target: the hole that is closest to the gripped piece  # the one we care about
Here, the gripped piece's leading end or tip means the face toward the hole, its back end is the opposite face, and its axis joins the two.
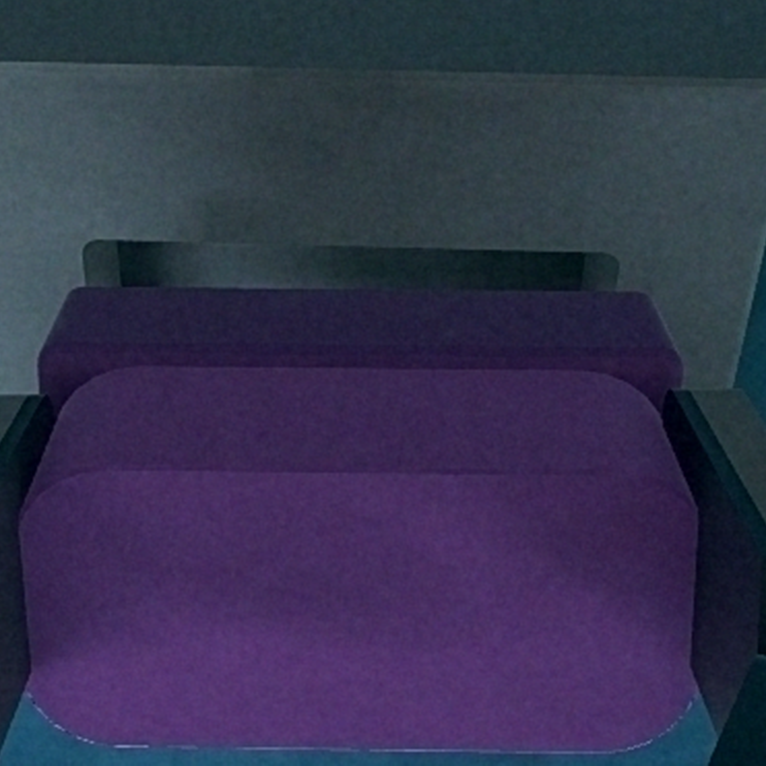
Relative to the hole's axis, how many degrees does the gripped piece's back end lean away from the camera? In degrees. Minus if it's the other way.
-19

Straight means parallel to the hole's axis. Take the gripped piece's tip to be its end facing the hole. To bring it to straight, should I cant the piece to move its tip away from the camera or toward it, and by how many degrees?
Tip toward the camera, 19°

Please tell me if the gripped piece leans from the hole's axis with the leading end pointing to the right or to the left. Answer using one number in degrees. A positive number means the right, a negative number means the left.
-1

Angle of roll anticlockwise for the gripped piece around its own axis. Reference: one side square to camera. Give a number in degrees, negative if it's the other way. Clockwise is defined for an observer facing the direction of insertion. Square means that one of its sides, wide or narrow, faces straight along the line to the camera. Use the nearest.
-1

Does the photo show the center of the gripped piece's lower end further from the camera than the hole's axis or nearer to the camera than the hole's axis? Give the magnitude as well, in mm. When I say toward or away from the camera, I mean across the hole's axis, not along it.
Nearer, 13.9 mm

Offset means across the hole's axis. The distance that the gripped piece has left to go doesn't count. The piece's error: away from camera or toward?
Toward the camera.

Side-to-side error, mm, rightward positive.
1.4 mm

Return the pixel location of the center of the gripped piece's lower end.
(357, 421)

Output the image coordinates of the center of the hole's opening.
(347, 349)

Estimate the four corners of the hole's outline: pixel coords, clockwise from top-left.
(80, 239), (621, 253), (590, 449), (102, 435)

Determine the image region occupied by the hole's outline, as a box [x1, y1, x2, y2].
[80, 239, 621, 449]

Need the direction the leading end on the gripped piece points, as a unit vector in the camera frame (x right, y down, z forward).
[0.02, -0.30, 0.95]

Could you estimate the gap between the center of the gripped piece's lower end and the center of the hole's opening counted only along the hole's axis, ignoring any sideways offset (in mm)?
26.8 mm

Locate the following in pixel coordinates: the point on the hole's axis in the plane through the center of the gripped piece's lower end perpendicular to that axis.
(343, 503)

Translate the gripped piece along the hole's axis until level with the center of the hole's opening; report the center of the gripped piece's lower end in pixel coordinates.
(360, 268)
